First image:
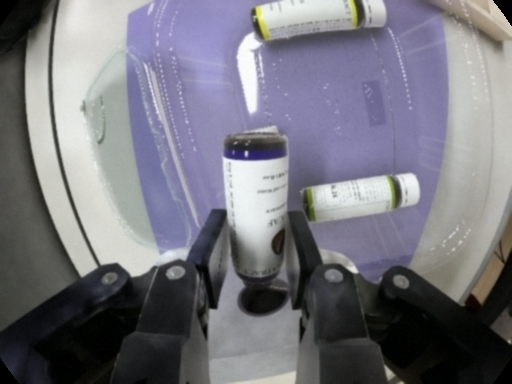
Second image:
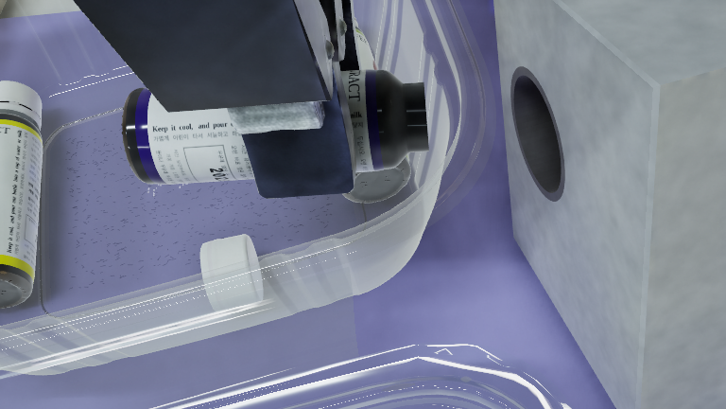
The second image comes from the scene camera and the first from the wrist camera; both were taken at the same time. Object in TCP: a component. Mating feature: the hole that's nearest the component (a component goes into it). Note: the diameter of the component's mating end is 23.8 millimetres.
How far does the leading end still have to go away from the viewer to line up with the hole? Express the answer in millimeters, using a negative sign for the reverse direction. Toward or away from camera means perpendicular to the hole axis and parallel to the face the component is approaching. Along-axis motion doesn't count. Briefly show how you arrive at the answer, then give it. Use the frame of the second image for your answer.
The second image: leading end at (427, 116), hole at (536, 134)
The first image: leading end at (258, 278), hole at (263, 295)
Let g be the gap along the axis, d the offset away from the second image's camera, and s the offset downward in the second image
s ≈ -11.0 mm
In the second image it looks 22.8 mm out along the axis: 0.96 g + 0.29 d + 0.01 s = 22.8
In the first image it looks 0.5 mm across the axis (right is positive): 0.9 d - 0.44 s = 0.5
Solving: g = 25.3 mm, d = -4.8 mm
So: +4.8
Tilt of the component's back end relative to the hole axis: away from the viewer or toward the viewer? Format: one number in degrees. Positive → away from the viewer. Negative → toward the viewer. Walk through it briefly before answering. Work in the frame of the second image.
If it were straight, the component would be seen about 81° from end-on
It's seen about 89° from end-on
Its back end leans 89 - 81 = 8° away from the viewer, so its leading end points toward the viewer
So: +8
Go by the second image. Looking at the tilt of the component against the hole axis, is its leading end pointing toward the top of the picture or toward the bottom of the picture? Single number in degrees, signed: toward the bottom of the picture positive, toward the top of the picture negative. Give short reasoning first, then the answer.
Leading end at (427, 116)
50 mm back along its center line: (217, 131)
If it were straight, that would be at (218, 173)
The difference has a component of 43.0 px toward the top of the picture
At about 4.29 px/mm, that's 43.0 / 4.29 = 10.0 mm
Its back end leans asin(10.0 / 50) = 12° that way, so its leading end points toward the bottom of the picture
So: +12
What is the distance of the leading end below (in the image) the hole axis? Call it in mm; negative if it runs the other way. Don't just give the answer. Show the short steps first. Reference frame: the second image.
Leading end at (427, 116), hole at (536, 134)
Gap along the axis ≈ 25.3 mm
Pushed straight in, it lands at (530, 88)
Its miss has a component of 46.1 px toward the top of the picture
Scale that way ≈ 4.2 px/mm
Offset = 46.1 / 4.2 = 11.0 mm
So: -11.0
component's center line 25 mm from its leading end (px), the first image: (257, 239)
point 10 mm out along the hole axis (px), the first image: (259, 284)
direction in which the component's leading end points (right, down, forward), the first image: [0.02, 0.92, 0.39]
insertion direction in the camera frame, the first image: [0.26, 0.91, 0.32]
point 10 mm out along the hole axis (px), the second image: (496, 145)
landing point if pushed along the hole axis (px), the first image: (269, 308)
